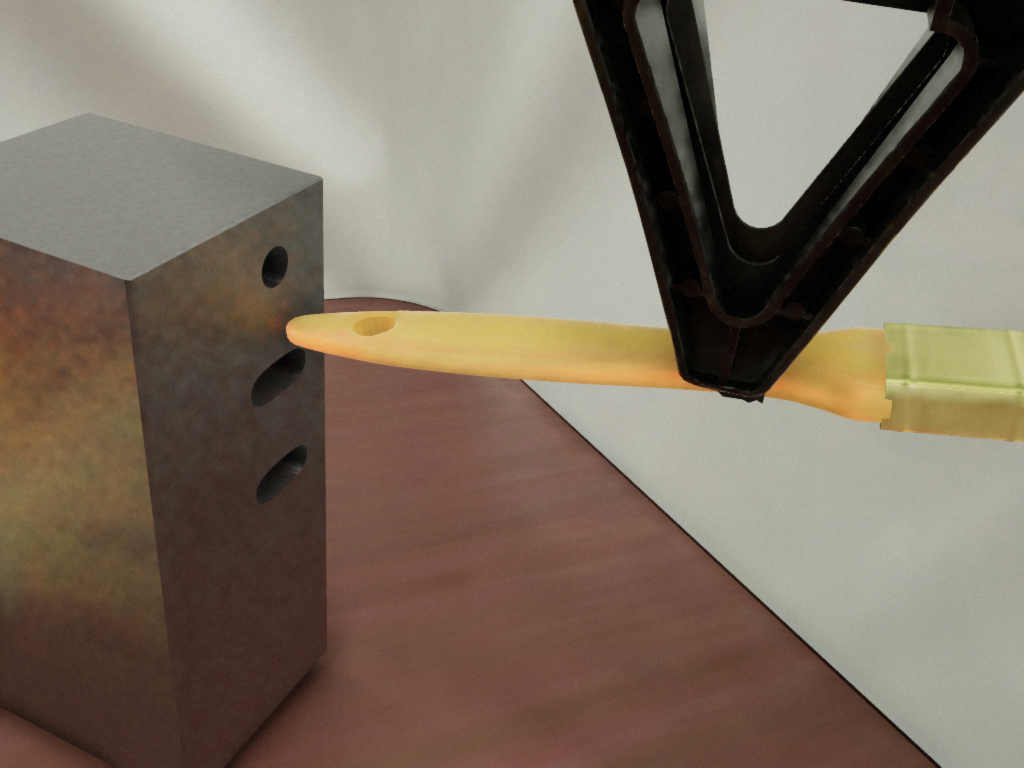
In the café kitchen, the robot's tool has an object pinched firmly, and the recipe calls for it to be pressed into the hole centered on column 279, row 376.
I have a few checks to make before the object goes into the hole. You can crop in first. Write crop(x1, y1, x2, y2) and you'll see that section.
crop(120, 140, 510, 530)
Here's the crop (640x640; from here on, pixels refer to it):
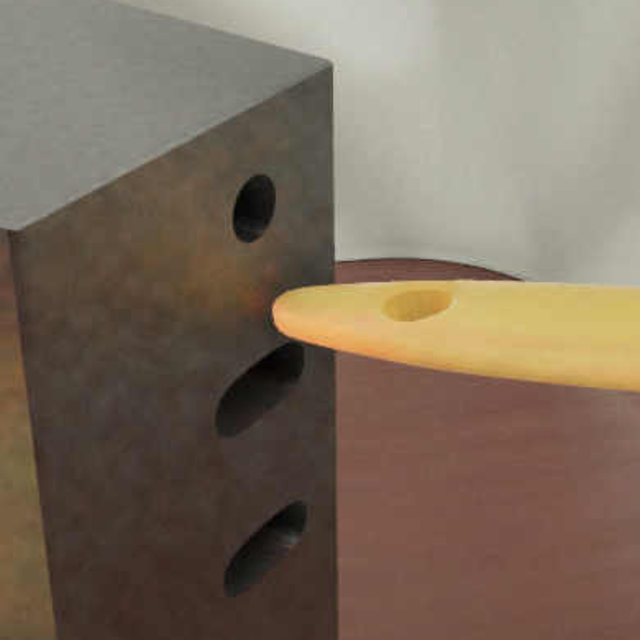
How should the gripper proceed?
Swing the object's tail end 13 degrees down in the image and 2 degrees toward the camera, pivoting on its leading end. Shift the object 8.9 mm down in the image and 5.6 mm away from the camera. Then slide it straight in.
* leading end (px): [276, 310]
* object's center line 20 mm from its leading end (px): [442, 323]
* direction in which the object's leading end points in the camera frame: [-0.96, -0.08, 0.27]
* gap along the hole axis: 1.8 mm
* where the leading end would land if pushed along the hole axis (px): [262, 306]
